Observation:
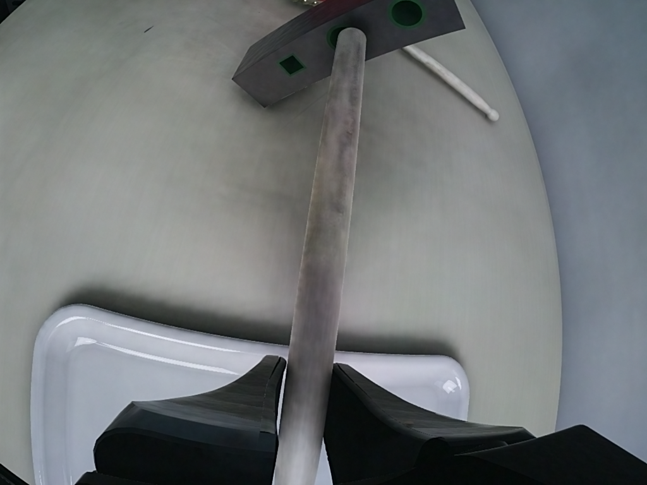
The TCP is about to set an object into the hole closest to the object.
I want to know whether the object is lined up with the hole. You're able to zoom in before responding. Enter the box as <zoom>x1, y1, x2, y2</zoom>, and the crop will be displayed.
<zoom>290, 0, 410, 120</zoom>
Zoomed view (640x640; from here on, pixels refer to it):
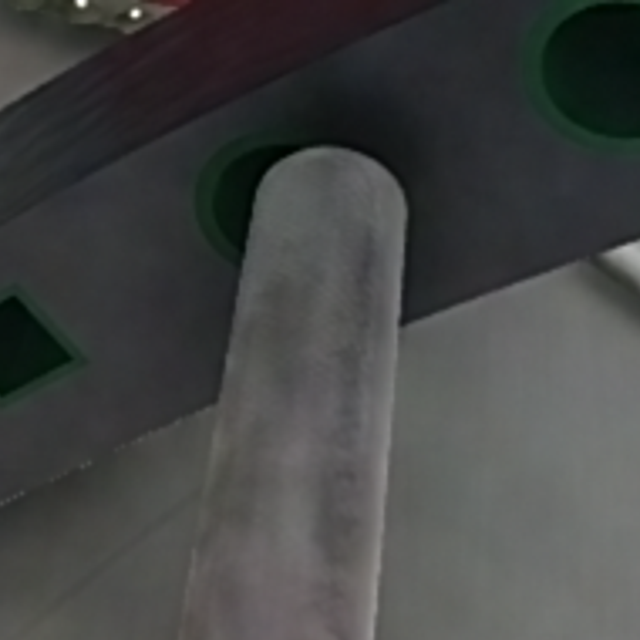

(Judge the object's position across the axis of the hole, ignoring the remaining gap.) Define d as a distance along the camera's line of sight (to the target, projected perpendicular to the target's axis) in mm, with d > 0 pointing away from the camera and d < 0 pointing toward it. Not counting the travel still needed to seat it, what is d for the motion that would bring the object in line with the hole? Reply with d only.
6.3

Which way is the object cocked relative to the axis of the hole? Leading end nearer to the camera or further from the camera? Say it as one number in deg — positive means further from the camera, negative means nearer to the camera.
-6

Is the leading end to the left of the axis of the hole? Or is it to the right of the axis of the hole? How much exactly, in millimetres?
4.1 mm right

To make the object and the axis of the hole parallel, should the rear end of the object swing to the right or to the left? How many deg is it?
1° left
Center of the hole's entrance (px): (287, 207)
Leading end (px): (332, 194)
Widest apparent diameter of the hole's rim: 152 px
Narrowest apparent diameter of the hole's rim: 121 px
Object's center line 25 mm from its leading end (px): (312, 351)
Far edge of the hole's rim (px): (277, 266)
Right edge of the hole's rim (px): (362, 221)
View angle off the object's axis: 35°
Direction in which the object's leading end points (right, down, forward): [0.13, -0.96, 0.26]
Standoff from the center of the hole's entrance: 6.5 mm
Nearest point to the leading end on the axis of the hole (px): (281, 237)
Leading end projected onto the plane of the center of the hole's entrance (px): (337, 165)
